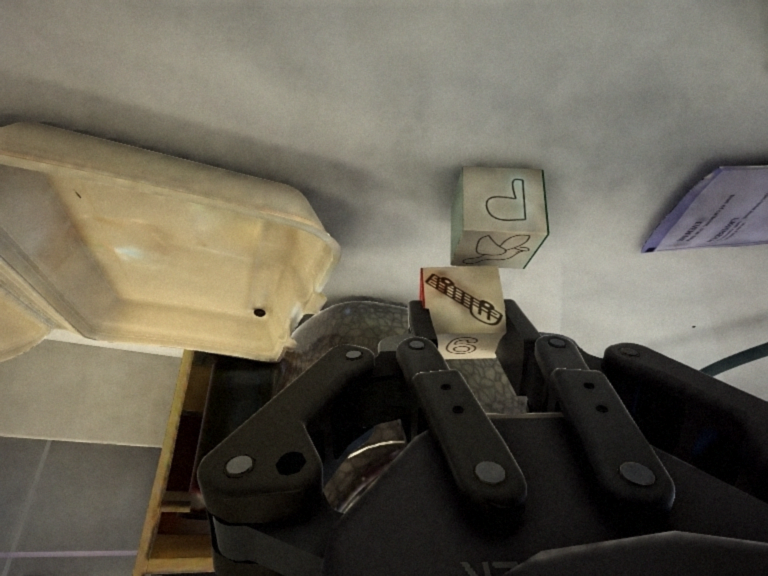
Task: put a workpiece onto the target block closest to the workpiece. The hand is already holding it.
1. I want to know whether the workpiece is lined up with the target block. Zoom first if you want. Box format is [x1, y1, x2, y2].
[320, 130, 630, 440]
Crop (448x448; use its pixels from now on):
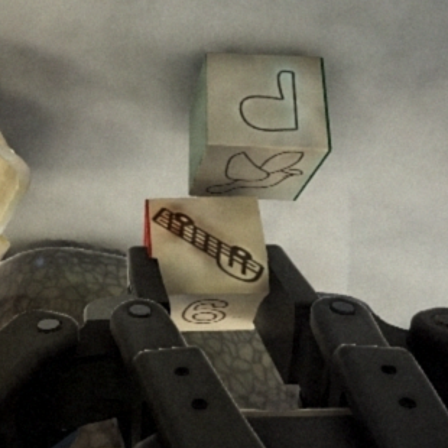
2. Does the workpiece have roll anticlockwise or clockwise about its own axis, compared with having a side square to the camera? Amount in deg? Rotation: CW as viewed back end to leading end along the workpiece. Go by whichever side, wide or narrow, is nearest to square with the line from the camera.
Clockwise, 7°
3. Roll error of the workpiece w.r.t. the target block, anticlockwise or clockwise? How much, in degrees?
Anticlockwise, 4°
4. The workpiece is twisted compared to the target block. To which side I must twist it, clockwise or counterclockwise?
Clockwise
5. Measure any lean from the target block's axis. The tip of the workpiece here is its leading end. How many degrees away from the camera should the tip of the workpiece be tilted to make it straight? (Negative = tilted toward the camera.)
-4°
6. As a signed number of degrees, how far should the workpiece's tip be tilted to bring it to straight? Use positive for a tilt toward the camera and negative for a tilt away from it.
+4°
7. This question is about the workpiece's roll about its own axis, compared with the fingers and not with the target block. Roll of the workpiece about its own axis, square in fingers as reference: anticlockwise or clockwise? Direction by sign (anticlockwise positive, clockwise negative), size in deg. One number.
4
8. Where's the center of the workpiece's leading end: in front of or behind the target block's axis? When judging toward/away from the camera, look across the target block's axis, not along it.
Behind
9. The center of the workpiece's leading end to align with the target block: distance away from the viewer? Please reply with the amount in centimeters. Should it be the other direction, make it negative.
-1.55
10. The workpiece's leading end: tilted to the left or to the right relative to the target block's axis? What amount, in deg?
Left, 4°
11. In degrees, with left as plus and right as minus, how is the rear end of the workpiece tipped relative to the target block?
-4°
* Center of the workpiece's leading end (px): (196, 221)
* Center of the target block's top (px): (254, 175)
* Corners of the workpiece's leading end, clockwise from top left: (144, 198), (257, 194), (241, 242), (143, 245)
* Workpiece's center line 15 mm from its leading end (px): (200, 267)
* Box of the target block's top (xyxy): [187, 143, 332, 202]
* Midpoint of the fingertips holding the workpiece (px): (201, 281)
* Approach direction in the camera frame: [0.05, -0.92, 0.39]
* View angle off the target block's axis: 62°
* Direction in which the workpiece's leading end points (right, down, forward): [0.00, -0.88, 0.47]
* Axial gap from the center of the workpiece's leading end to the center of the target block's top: 0.61 cm
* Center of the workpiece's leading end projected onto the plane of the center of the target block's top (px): (196, 202)
